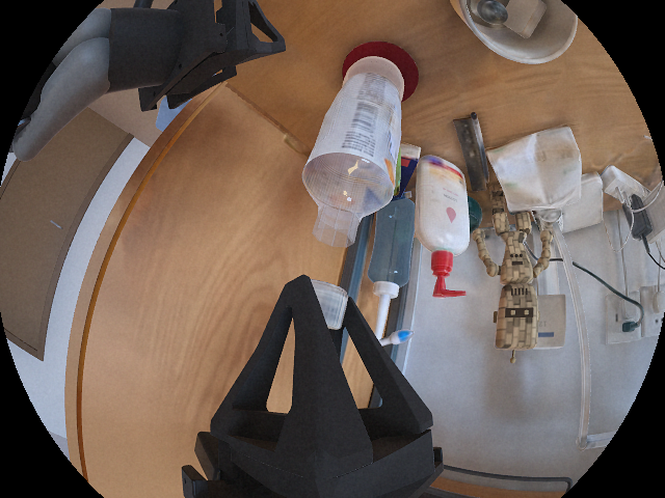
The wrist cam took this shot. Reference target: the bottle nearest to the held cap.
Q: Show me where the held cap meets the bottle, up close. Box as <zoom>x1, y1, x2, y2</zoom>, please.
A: <zoom>280, 200, 390, 310</zoom>
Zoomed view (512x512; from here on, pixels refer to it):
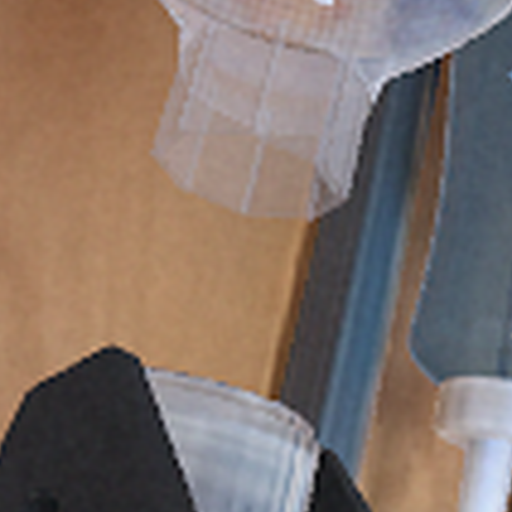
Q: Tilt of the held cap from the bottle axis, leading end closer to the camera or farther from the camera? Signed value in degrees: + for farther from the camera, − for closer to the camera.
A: 0
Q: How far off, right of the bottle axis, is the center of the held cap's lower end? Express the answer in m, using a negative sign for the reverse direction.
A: 0.0004
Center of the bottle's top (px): (248, 176)
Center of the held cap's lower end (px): (192, 403)
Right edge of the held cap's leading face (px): (312, 431)
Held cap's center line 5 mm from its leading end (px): (181, 446)
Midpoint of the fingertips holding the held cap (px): (188, 418)
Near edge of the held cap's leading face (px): (200, 373)
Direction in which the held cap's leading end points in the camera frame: [0.22, -0.90, 0.38]
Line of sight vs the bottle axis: 66°
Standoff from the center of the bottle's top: 0.0285 m
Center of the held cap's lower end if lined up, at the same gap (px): (188, 404)
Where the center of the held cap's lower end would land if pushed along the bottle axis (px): (253, 172)
